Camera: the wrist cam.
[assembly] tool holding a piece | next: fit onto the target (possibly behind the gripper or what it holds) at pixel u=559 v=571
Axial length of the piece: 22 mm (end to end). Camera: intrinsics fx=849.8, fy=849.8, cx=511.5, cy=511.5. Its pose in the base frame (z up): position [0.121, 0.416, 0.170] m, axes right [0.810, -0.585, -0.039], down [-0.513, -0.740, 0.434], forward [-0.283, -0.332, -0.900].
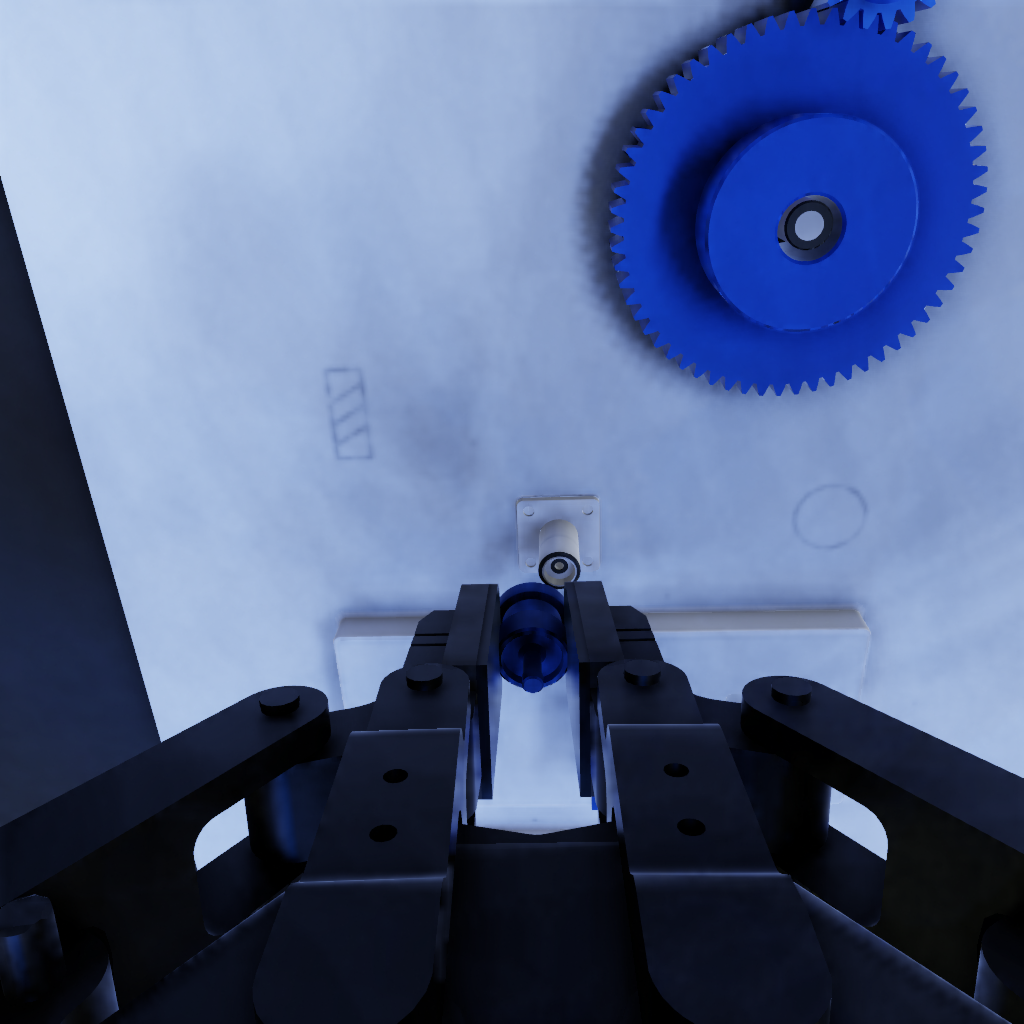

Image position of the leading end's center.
(532, 612)
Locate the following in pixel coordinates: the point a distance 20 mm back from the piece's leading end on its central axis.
(532, 676)
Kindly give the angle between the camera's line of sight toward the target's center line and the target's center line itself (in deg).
29.8 deg
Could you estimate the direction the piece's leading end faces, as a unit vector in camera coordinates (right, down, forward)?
[0.02, -0.45, 0.89]
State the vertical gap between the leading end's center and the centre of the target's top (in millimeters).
5.5 mm
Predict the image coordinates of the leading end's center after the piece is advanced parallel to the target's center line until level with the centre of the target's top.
(532, 598)
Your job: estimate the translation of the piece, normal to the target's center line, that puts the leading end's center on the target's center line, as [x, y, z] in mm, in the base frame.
[7.9, 2.0, 0.0]
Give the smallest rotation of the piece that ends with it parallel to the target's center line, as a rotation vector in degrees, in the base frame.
[-2, 0, 0]
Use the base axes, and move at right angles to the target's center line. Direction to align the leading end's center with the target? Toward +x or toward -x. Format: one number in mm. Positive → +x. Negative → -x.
7.9
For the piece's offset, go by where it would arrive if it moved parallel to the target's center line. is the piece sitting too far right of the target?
no
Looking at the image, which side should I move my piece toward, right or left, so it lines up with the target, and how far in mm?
Right, 5.4 mm
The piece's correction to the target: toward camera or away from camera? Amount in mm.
Toward camera, 6.2 mm.
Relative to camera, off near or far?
Far
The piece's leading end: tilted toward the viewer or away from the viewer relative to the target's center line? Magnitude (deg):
toward, 1.2 deg
